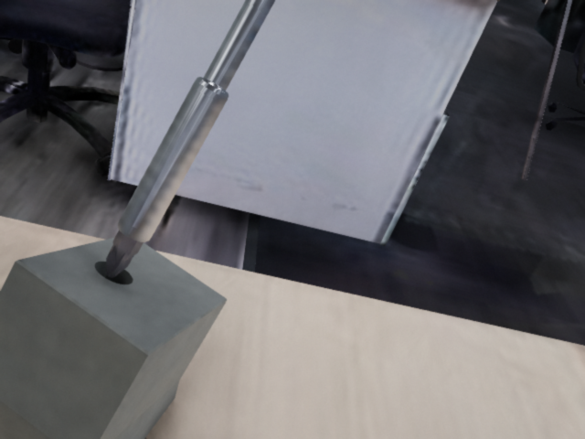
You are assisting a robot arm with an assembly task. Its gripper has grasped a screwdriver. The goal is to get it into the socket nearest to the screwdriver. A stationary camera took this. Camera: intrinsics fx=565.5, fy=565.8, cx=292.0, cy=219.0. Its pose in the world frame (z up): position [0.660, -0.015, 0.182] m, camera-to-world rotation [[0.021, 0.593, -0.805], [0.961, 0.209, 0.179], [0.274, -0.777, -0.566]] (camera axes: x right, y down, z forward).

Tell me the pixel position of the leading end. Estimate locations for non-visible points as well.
(109, 275)
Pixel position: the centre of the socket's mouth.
(114, 272)
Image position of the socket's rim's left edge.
(95, 263)
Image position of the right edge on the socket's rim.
(132, 281)
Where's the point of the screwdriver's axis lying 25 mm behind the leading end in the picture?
(151, 199)
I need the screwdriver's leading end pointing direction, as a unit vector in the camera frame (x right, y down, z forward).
[-0.50, 0.86, 0.10]
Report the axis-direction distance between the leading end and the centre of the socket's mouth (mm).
1.3
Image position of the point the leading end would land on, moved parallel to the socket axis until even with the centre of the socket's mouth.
(107, 279)
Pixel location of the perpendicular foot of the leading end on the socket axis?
(116, 269)
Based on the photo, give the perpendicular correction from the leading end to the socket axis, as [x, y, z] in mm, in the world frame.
[-5.6, 0.7, -2.3]
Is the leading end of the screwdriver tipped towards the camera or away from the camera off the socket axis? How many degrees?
5° towards
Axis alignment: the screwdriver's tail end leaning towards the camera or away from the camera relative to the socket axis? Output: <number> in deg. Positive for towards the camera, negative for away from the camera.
-5
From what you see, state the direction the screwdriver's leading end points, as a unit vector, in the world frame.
[0.42, -0.28, -0.86]
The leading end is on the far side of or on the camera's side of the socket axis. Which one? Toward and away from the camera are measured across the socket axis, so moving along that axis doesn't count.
camera's side
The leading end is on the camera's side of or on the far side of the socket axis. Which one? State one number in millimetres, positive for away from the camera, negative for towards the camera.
-6.0
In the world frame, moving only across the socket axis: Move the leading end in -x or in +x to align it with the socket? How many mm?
5.6 mm -x
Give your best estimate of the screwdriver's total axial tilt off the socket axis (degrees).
5
